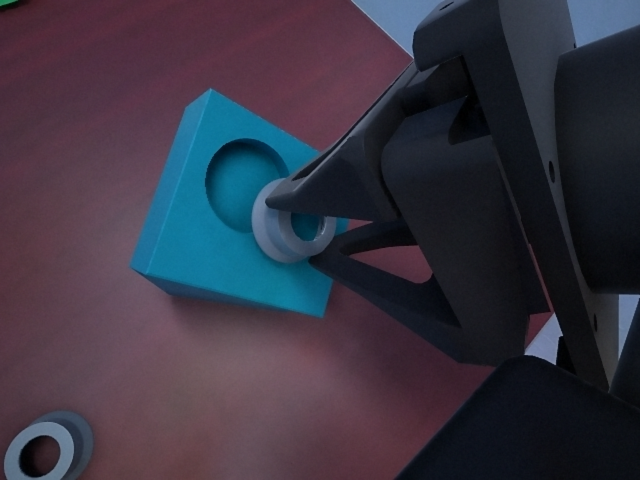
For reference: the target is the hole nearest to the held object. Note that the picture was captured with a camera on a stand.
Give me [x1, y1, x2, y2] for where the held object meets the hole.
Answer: [120, 120, 410, 410]
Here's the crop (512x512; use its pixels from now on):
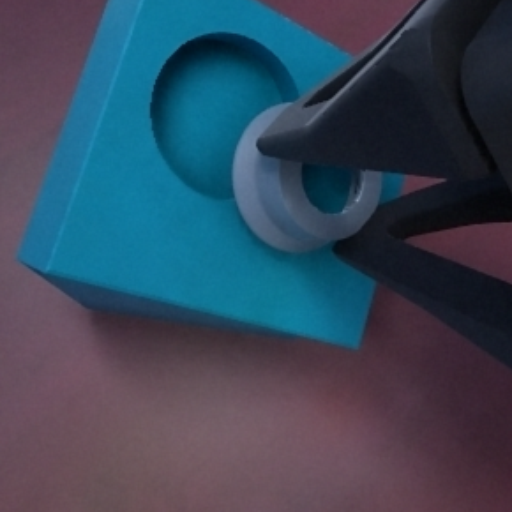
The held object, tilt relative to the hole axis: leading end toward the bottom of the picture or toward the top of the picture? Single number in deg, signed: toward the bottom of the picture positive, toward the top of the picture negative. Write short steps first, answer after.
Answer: Leading end at (297, 177)
10 mm back along its center line: (321, 176)
If it were straight, that would be at (319, 177)
The difference has a component of 1.3 px toward the top of the picture
At about 4.11 px/mm, that's 1.3 / 4.11 = 0.3 mm
Its tail end leans asin(0.3 / 10) = 2° that way, so its leading end points toward the bottom of the picture
Answer: 2
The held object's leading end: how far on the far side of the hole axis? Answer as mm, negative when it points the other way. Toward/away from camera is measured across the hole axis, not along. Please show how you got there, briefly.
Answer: Leading end at (297, 177), hole at (232, 117)
Gap along the axis ≈ 3.2 mm
Pushed straight in, it lands at (291, 177)
Its miss has a component of 52.6 px further from the camera
Scale that way ≈ 3.49 px/mm
Offset = 52.6 / 3.49 = 15.1 mm
Answer: 15.1
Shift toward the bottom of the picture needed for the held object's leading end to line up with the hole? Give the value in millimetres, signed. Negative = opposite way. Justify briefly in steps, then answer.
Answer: Leading end at (297, 177), hole at (232, 117)
Gap along the axis ≈ 3.2 mm
Pushed straight in, it lands at (291, 177)
Its miss has a component of 64.7 px toward the bottom of the picture
Scale that way ≈ 4.0 px/mm
Offset = 64.7 / 4.0 = 16.2 mm
Answer: -16.2
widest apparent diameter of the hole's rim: 170 px
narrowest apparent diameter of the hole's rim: 150 px
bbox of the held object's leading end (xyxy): [231, 103, 355, 252]
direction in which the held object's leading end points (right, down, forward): [-0.63, 0.00, 0.78]
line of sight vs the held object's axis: 35°
